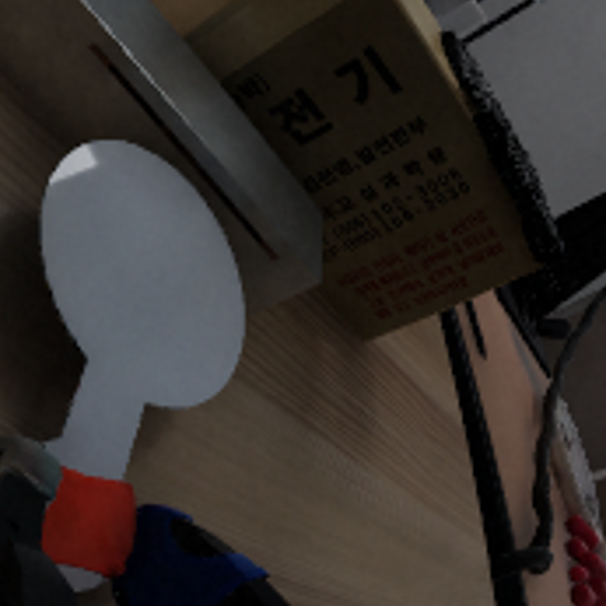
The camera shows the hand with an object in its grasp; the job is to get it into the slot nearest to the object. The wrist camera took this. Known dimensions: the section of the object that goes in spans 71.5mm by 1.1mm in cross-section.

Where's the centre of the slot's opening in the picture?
[190, 158]
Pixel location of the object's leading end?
[184, 178]
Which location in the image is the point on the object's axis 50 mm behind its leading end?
[140, 311]
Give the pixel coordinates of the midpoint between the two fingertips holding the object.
[69, 466]
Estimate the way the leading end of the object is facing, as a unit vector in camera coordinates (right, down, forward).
[0.20, -0.66, 0.73]
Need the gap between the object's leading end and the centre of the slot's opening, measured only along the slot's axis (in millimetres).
6 mm
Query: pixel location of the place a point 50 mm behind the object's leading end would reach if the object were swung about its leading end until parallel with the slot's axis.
[144, 289]
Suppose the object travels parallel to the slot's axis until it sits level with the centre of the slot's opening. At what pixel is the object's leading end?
[188, 167]
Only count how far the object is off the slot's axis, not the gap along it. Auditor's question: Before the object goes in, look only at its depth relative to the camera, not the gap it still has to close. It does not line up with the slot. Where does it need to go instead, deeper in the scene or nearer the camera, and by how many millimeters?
Nearer the camera, 3 mm
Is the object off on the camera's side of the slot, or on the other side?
the other side
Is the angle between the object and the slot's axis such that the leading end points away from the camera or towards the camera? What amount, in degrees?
Towards, 9°
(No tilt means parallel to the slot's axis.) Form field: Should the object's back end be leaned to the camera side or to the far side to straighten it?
The back end should be leaned 9° to the camera side.
